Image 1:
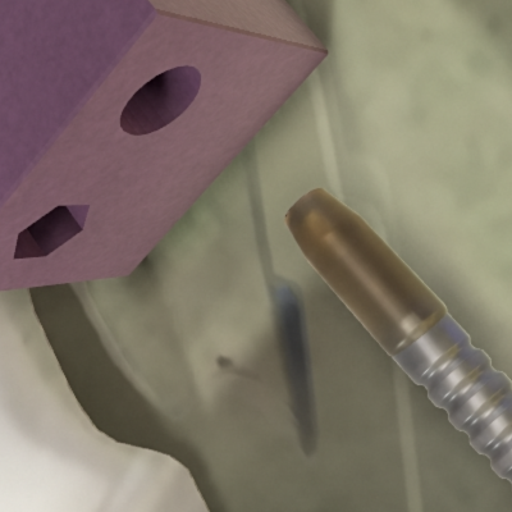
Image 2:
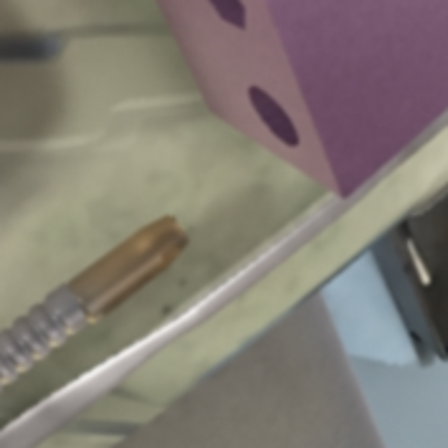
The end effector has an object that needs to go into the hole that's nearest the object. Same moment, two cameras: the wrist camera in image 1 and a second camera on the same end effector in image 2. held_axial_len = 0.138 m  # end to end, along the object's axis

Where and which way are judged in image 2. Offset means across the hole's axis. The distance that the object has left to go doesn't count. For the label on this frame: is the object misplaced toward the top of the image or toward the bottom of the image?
Bottom
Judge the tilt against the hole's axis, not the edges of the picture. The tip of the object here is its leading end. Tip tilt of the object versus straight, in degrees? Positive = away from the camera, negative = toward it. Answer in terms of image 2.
-4°
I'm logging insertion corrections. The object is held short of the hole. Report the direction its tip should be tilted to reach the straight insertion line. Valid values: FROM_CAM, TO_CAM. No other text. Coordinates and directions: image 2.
FROM_CAM
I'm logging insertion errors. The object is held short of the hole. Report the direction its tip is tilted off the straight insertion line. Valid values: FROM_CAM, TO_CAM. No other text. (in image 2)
TO_CAM
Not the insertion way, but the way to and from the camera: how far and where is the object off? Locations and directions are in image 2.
4 mm too far from the camera
